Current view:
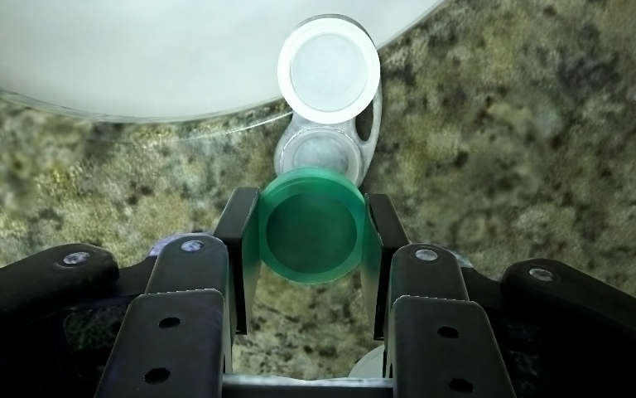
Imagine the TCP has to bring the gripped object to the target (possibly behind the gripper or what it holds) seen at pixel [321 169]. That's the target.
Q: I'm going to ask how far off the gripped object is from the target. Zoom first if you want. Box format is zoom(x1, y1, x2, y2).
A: zoom(180, 60, 420, 300)
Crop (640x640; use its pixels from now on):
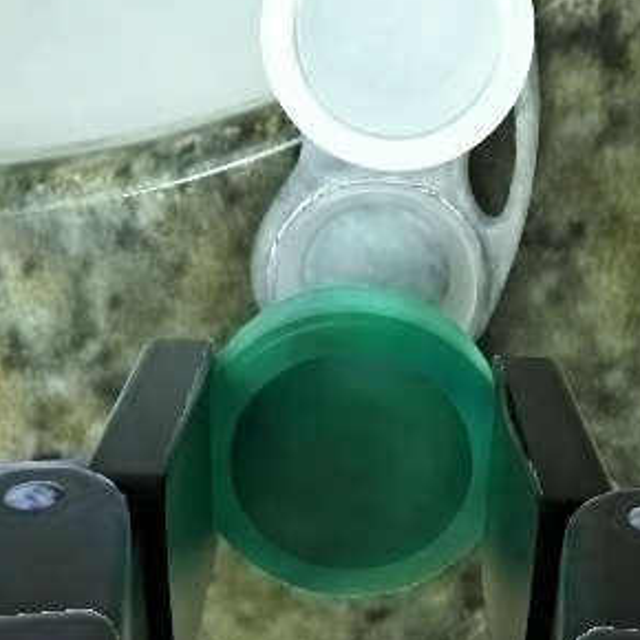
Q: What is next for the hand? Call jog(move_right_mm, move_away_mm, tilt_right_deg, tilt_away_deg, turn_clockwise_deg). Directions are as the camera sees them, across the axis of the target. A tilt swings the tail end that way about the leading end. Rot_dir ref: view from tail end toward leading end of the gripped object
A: jog(1.9, -6.1, -1, -3, 0)
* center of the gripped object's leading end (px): [351, 424]
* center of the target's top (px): [376, 291]
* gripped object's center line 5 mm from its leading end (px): [351, 446]
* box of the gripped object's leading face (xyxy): [203, 284, 501, 553]
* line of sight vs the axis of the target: 17°
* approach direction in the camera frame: [0.02, -0.34, 0.94]
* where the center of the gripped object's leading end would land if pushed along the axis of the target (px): [358, 337]
